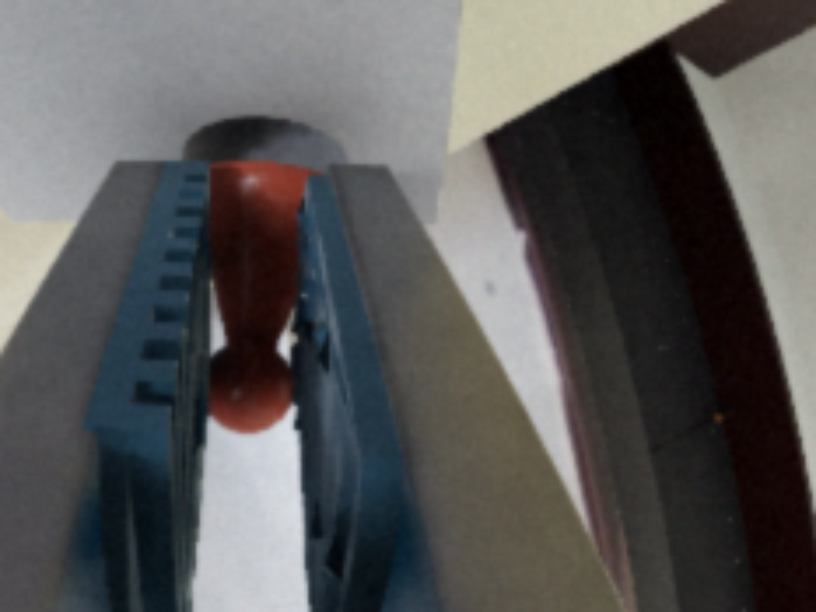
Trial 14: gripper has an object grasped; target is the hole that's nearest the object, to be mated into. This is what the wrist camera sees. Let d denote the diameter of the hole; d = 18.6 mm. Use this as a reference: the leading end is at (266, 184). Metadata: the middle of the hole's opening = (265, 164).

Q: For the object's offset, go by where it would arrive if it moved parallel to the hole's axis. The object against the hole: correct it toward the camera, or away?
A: away
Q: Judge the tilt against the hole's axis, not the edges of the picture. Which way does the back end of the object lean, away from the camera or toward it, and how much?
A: Away from the camera, 13 degrees.
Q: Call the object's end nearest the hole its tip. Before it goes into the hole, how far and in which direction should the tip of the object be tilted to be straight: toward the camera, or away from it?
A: 13° away from the camera
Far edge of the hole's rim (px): (262, 203)
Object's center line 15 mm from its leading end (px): (253, 324)
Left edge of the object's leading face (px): (186, 177)
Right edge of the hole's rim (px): (349, 172)
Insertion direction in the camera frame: [0.11, -0.92, 0.38]
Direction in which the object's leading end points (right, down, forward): [0.10, -0.98, 0.15]
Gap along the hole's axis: 3.7 mm
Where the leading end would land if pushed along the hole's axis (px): (268, 155)
